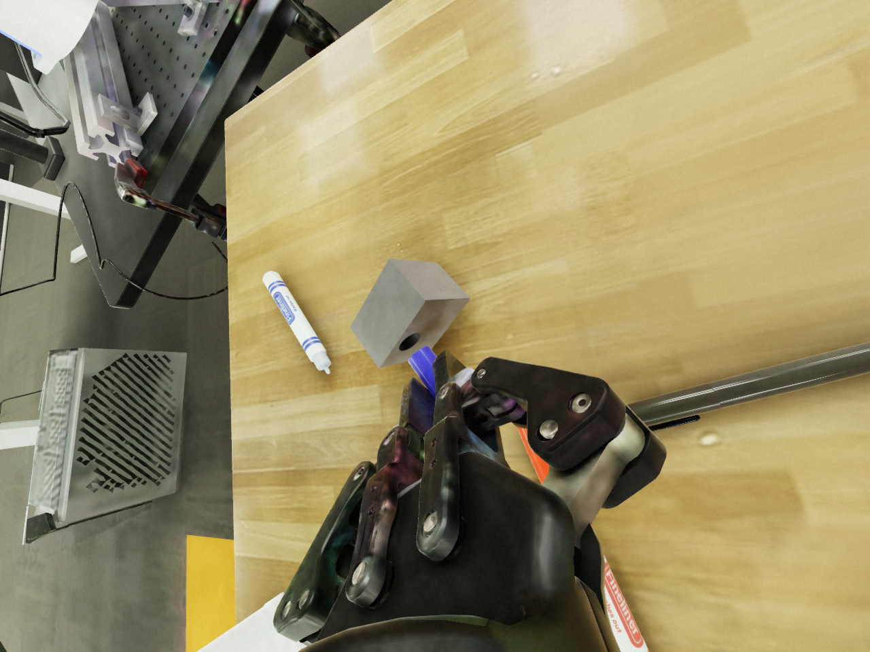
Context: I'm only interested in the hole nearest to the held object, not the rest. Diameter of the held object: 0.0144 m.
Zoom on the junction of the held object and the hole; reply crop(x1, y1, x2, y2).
crop(370, 320, 470, 420)
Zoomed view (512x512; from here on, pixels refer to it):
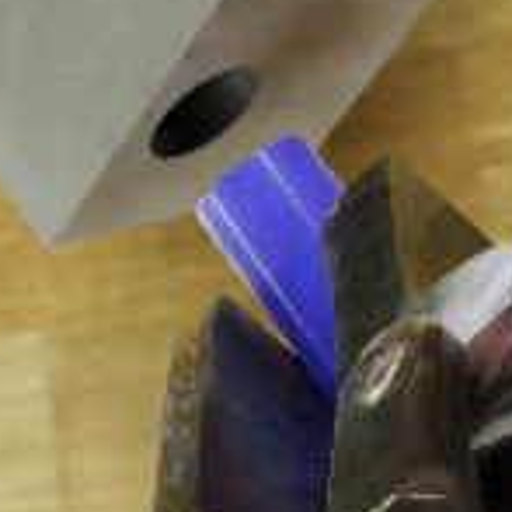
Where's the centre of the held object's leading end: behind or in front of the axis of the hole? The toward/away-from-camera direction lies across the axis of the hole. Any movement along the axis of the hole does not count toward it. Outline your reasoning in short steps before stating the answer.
Leading end at (250, 174), hole at (206, 113)
Gap along the axis ≈ 10.5 mm
Pushed straight in, it lands at (196, 105)
Its miss has a component of 12.3 px toward the viewer
Scale that way ≈ 3.56 px/mm
Offset = 12.3 / 3.56 = 3.5 mm
=> in front
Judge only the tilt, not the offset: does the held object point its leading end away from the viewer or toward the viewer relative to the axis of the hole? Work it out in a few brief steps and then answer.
Leading end at (250, 174)
10 mm back along its center line: (304, 247)
If it were straight, that would be at (304, 244)
The difference has a component of 3.3 px away from the viewer
At about 2.91 px/mm, that's 3.3 / 2.91 = 1.1 mm
Its rear end leans asin(1.1 / 10) = 6° that way, so its leading end points toward the viewer
=> toward
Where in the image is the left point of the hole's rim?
(153, 154)
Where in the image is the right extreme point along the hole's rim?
(259, 71)
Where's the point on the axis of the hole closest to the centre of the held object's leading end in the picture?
(259, 181)
